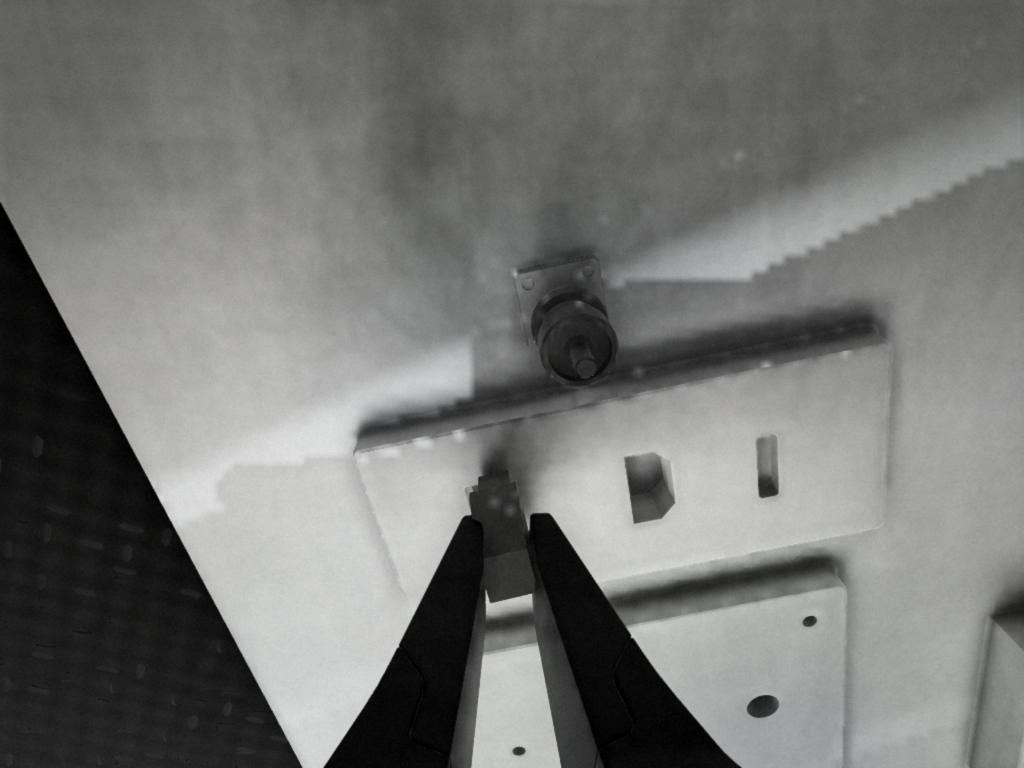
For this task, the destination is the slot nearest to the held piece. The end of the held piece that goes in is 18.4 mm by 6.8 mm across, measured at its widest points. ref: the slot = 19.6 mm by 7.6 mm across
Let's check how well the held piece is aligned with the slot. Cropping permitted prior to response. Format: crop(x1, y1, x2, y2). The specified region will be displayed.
crop(370, 360, 670, 660)
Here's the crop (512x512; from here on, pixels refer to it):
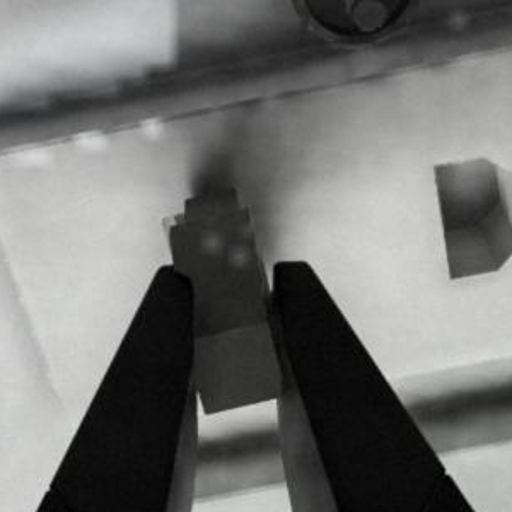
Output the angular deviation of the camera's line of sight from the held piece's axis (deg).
28°
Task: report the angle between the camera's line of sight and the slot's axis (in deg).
37°
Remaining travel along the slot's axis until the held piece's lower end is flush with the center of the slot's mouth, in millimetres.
2.9 mm
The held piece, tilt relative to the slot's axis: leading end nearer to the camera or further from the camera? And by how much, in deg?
Further, 8°
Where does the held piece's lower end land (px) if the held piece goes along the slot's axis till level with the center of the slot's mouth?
(226, 242)
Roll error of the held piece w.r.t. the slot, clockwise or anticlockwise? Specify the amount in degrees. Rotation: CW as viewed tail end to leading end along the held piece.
Anticlockwise, 1°
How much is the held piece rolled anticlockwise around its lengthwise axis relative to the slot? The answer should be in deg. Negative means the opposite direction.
1
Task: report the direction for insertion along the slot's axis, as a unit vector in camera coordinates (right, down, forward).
[-0.05, -0.42, 0.91]
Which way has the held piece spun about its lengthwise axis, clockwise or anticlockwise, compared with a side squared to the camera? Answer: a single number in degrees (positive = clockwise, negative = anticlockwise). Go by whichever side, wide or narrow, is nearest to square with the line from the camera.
-9
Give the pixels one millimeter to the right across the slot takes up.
7.4
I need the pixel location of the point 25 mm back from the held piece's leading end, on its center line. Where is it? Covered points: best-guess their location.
(235, 366)
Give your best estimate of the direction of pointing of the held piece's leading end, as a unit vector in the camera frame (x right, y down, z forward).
[-0.05, -0.30, 0.95]
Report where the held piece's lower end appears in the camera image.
(226, 255)
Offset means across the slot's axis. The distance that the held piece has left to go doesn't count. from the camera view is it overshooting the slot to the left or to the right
to the right
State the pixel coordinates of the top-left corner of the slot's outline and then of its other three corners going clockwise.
(161, 217), (217, 206), (247, 322), (193, 333)
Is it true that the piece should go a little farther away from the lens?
Yes
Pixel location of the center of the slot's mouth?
(205, 271)
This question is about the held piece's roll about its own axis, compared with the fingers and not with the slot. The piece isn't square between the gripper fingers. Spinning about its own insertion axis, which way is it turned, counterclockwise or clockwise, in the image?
counterclockwise
